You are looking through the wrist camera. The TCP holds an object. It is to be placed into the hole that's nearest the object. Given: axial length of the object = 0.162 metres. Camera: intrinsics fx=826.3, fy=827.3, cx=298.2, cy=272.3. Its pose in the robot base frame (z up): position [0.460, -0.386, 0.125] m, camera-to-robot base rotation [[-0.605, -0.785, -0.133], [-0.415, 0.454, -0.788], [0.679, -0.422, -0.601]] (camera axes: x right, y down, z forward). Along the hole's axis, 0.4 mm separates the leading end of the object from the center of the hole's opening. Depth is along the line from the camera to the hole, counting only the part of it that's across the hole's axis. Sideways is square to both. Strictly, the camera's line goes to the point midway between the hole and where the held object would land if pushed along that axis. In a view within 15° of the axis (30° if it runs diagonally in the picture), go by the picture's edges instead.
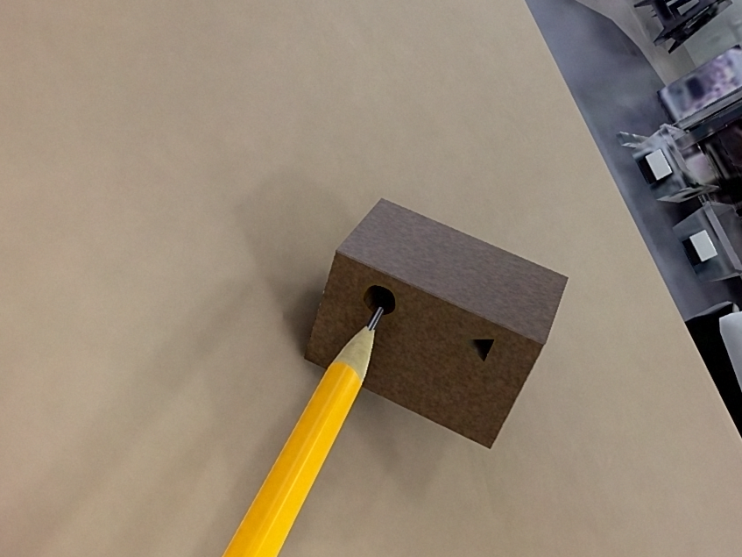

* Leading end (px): [380, 308]

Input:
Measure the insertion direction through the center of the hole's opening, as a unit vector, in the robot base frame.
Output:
[0.00, -1.00, 0.00]

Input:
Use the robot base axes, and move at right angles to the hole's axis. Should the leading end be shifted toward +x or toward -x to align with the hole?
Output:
+x
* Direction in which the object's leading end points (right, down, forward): [0.36, -0.49, 0.80]
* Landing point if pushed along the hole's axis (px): [381, 307]

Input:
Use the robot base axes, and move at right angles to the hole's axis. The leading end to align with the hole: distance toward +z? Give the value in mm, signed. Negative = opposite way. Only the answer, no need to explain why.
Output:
0.6

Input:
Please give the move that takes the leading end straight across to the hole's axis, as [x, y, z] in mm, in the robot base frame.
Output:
[1.5, 0.0, 0.6]

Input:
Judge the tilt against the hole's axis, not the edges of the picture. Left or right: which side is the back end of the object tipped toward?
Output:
Right
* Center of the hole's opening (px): [379, 300]

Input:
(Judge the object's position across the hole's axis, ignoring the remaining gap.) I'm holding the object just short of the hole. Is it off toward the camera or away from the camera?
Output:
It's off away from the camera.
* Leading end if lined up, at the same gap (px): [378, 301]
